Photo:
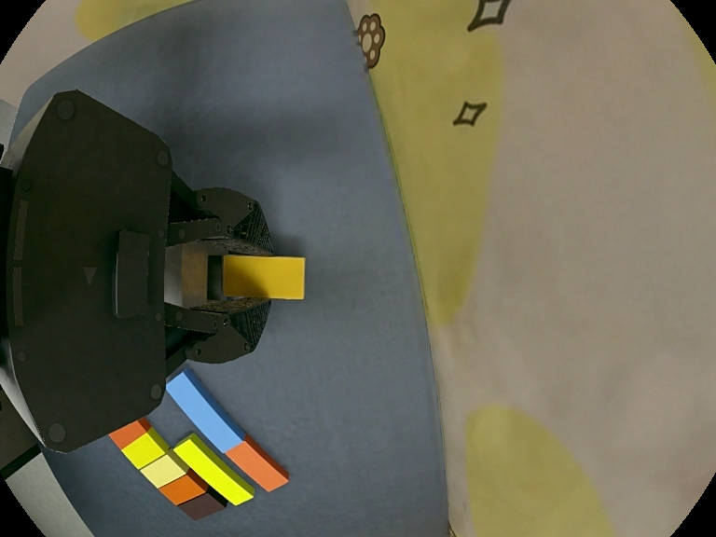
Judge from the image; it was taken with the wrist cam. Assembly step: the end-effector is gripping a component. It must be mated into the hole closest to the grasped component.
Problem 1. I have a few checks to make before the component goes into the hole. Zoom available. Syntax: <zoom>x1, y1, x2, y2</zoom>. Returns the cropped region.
<zoom>200, 210, 350, 360</zoom>
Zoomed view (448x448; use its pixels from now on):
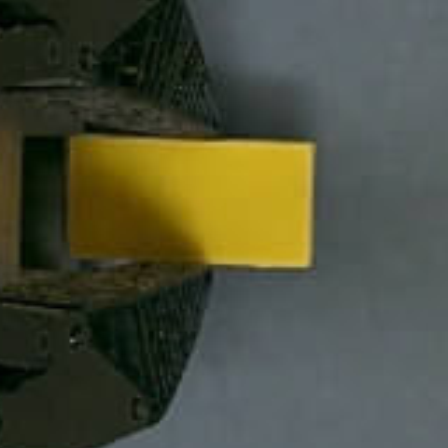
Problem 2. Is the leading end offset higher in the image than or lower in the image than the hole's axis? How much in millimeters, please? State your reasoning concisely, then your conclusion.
Leading end at [76, 194], hole at [42, 205]
Gap along the axis ≈ 6.2 mm
Pushed straight in, it lands at [55, 193]
Its miss has a component of 12.6 px up in the image
Scale that way ≈ 4.19 px/mm
Offset = 12.6 / 4.19 = 3.0 mm
Final answer: 3.0 mm higher
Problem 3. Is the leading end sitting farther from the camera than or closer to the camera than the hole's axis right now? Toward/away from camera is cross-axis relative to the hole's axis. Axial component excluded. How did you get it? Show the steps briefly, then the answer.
Leading end at [76, 194], hole at [42, 205]
Gap along the axis ≈ 6.2 mm
Pushed straight in, it lands at [55, 193]
Its miss has a component of 12.6 px farther from the camera
Scale that way ≈ 2.11 px/mm
Offset = 12.6 / 2.11 = 6.0 mm
Final answer: farther
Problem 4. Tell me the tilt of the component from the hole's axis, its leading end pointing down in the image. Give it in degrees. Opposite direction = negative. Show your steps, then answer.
Leading end at [76, 194]
50 mm back along its center line: [280, 202]
If it were straight, that would be at [272, 203]
The difference has a component of 2.1 px up in the image
At about 4.37 px/mm, that's 2.1 / 4.37 = 0.5 mm
Its back end leans asin(0.5 / 50) = 1° that way, so its leading end points down in the image
Final answer: +1
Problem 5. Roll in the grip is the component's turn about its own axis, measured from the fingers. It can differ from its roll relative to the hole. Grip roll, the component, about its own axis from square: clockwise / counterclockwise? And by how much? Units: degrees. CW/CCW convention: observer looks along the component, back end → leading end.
5° counterclockwise
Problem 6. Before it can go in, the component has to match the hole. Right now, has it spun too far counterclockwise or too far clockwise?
counterclockwise
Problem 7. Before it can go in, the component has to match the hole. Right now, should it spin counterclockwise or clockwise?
clockwise
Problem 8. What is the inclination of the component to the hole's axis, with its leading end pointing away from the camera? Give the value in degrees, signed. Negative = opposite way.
-11
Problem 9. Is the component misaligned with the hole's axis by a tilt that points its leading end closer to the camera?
yes
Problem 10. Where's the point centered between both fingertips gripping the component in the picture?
[198, 199]
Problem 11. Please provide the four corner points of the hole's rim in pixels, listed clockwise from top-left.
[23, 131], [65, 136], [60, 272], [19, 279]
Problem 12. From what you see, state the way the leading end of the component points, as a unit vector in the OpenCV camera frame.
[-0.99, -0.04, -0.14]
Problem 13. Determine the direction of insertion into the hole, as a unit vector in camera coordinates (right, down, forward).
[-1.00, -0.04, 0.05]
